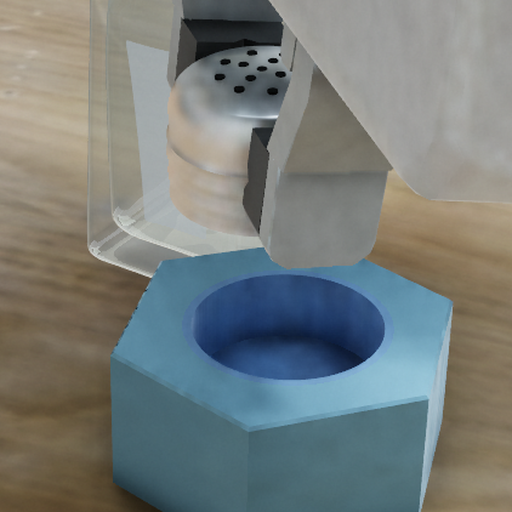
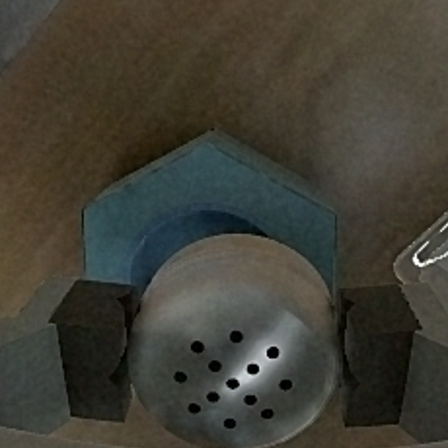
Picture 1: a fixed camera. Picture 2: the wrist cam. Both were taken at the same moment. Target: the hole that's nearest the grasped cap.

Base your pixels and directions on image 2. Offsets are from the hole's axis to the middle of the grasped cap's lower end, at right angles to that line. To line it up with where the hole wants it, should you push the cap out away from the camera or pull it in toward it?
Push out
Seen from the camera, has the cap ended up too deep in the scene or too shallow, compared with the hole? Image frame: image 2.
Too shallow
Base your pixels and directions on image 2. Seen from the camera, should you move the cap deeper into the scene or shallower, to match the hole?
Deeper
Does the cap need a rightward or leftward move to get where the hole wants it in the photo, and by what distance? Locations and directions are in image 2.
Leftward, 6.5 mm
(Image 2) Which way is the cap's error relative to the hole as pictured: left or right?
Right
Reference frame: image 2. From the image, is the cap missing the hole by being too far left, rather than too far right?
No
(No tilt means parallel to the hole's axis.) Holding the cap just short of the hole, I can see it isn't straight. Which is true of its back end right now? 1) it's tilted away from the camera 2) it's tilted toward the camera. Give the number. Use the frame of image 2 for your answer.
2
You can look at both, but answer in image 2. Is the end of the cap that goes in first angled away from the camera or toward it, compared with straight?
away
